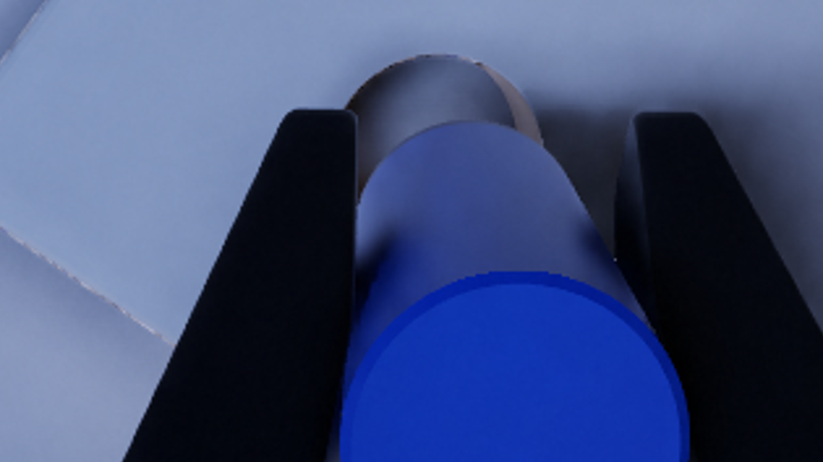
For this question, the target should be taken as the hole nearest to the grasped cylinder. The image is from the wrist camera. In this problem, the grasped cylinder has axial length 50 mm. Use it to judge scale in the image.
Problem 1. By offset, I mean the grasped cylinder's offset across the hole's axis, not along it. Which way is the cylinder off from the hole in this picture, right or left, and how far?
Right, 1 mm
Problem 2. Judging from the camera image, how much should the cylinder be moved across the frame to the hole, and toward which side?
1 mm toward the left
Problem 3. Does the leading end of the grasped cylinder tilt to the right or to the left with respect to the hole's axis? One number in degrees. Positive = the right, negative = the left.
4.7
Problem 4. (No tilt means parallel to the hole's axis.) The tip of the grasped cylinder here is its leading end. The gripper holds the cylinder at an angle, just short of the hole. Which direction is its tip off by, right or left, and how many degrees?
Right, 4.7 degrees
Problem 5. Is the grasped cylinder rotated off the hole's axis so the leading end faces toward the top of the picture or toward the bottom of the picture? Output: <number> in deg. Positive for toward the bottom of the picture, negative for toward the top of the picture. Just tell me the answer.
-2.6
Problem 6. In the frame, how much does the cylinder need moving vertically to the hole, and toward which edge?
3 mm, toward the top edge
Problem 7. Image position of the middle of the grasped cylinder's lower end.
(468, 230)
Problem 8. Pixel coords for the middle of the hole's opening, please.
(437, 161)
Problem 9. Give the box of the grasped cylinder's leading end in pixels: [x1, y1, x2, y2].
[355, 118, 580, 341]
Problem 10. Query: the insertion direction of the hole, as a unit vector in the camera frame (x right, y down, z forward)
[-0.15, -0.03, 0.99]
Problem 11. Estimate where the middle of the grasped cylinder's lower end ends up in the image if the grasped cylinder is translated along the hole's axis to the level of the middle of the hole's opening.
(445, 203)
